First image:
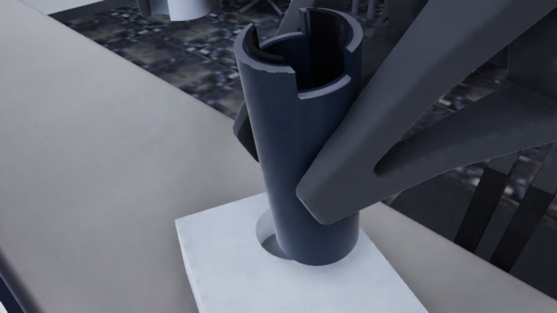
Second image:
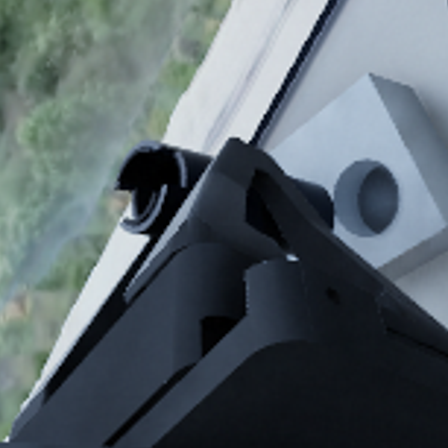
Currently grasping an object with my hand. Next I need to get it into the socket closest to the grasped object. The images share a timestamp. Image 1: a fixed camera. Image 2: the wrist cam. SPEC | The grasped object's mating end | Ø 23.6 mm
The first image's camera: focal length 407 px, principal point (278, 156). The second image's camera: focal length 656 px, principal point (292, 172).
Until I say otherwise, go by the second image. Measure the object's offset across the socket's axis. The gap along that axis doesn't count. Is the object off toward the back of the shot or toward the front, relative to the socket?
Toward the back
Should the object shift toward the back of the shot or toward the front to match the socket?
Toward the front
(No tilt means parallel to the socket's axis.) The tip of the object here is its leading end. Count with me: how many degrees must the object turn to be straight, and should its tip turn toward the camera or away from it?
6 degrees, away from the camera.
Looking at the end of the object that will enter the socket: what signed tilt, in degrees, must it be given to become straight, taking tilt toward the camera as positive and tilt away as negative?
-6°
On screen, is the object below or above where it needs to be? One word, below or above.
below
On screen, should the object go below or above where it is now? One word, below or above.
above
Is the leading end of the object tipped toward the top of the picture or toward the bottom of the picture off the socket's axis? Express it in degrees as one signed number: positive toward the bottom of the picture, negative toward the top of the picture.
+7
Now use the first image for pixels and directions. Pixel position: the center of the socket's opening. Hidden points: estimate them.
(292, 229)
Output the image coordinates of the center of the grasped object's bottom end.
(317, 230)
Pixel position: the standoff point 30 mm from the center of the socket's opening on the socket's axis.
(296, 159)
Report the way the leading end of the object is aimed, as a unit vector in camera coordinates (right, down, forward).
[0.13, 0.71, 0.69]
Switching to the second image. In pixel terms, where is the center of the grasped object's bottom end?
(307, 220)
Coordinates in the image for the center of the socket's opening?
(365, 198)
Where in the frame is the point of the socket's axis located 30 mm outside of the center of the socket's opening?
(306, 194)
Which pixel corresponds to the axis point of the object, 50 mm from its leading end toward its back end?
(174, 193)
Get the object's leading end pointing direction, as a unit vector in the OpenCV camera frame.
[0.70, 0.19, 0.69]
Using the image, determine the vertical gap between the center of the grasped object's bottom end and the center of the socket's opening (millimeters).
14 mm
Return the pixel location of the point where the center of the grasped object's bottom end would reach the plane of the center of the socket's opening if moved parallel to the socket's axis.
(333, 221)
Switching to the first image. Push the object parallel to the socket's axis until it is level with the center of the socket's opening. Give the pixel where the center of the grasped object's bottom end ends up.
(314, 260)
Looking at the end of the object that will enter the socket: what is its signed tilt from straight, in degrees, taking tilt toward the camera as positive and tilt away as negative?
-6°
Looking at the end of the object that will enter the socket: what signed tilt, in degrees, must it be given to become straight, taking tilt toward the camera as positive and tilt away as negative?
6°
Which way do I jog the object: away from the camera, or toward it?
away
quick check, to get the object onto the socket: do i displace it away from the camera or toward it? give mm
away from the camera, 12 mm
